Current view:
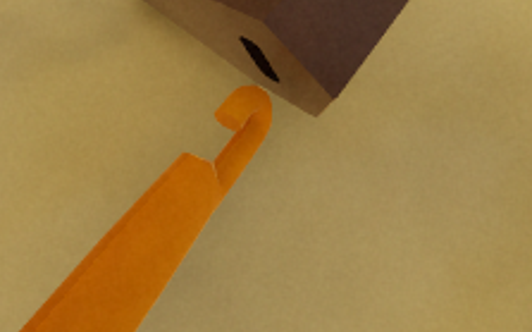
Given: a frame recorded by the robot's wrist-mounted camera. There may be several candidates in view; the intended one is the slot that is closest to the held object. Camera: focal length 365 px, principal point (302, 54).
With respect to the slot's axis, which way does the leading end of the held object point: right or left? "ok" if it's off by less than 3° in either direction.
ok

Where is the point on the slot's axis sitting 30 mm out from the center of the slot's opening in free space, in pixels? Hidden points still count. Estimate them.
(171, 162)

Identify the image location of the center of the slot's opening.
(260, 60)

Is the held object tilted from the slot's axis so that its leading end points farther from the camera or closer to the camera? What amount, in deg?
23° farther

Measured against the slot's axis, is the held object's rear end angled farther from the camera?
No

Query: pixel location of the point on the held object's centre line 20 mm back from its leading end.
(216, 159)

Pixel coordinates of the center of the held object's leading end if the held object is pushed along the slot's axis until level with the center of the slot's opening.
(278, 80)

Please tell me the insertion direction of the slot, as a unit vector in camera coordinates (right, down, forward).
[0.60, -0.72, 0.34]

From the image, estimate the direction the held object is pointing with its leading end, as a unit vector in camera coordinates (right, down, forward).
[0.44, -0.58, 0.69]

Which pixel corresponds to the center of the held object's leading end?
(265, 96)

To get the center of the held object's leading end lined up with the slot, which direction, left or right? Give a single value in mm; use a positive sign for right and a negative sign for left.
-7

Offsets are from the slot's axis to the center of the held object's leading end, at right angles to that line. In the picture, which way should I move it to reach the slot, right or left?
left
